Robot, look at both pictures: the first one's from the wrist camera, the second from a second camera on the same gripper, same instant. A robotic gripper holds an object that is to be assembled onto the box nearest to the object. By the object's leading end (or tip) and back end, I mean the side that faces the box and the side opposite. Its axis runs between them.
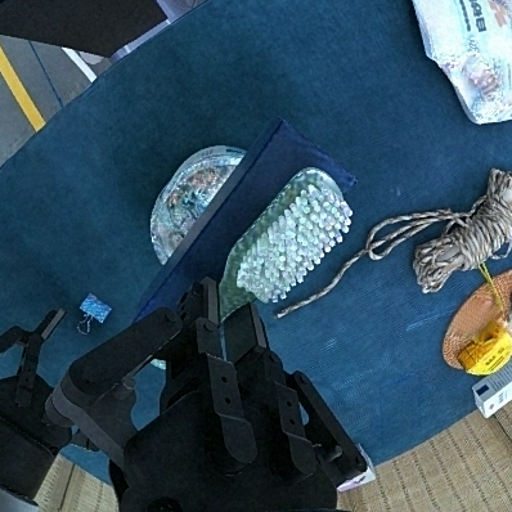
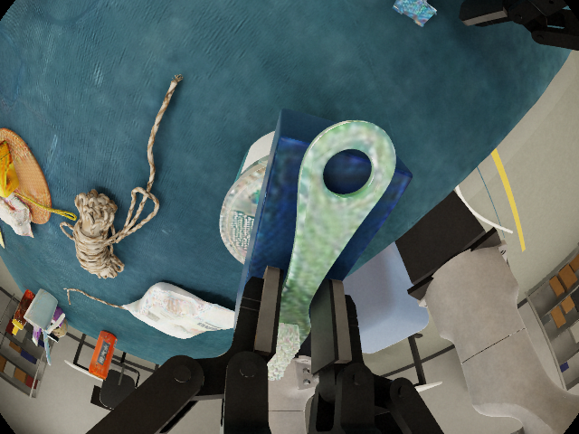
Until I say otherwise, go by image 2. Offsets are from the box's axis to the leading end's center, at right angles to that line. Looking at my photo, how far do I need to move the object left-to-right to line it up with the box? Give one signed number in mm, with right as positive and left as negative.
+1 mm

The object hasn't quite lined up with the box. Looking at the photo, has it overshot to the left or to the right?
It has overshot to the left.

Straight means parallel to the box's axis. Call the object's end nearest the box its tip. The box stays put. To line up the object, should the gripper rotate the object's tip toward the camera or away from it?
Rotate the tip 7° toward the camera.

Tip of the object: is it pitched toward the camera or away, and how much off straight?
Away, 7°

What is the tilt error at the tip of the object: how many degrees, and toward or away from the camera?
7° away from the camera

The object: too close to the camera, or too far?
Too close

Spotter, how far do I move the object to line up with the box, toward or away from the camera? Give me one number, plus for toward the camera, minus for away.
-11 mm
